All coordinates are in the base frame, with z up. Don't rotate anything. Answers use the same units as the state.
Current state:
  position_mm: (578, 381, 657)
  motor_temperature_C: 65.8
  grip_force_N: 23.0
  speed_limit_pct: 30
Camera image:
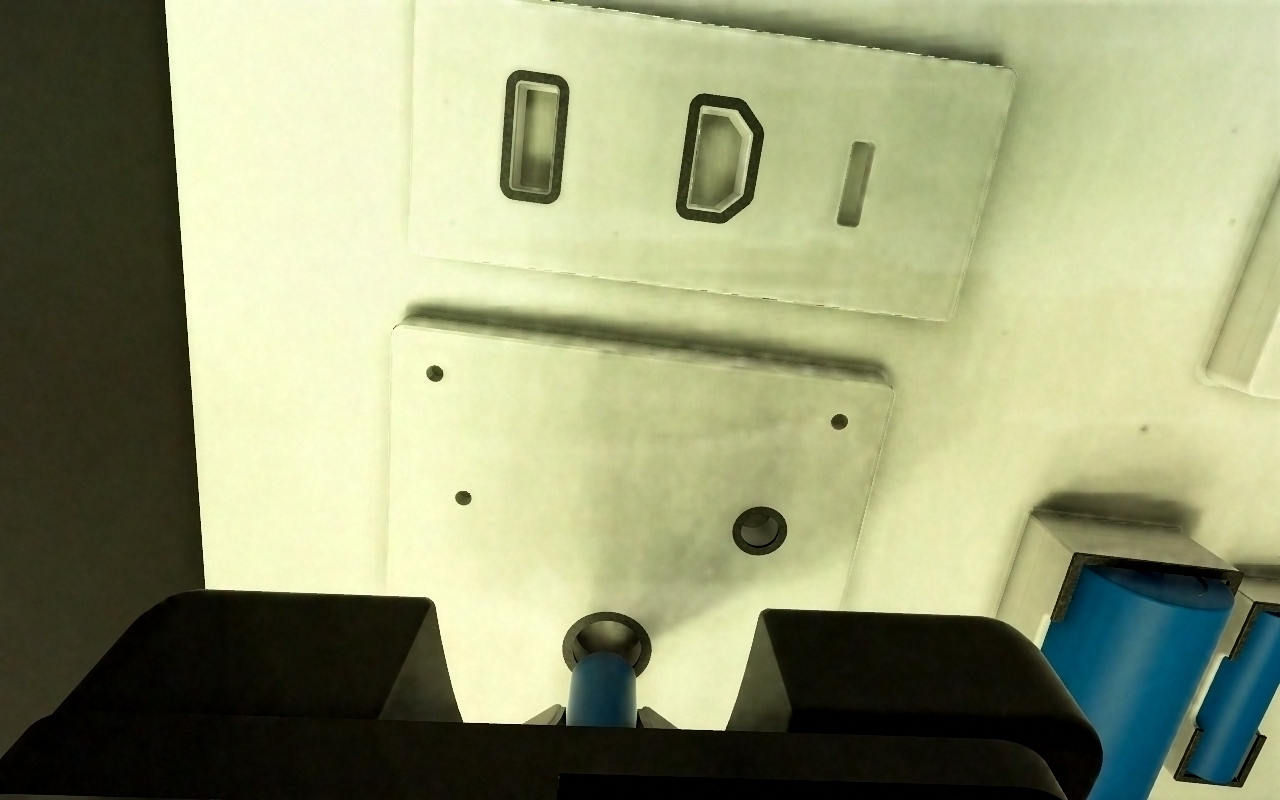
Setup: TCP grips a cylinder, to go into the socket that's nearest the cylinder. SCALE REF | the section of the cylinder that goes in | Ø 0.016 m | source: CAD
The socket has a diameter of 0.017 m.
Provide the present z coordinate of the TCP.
657
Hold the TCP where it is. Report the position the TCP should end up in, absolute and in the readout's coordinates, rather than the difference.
(578, 381, 657)
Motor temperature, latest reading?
65.8 C
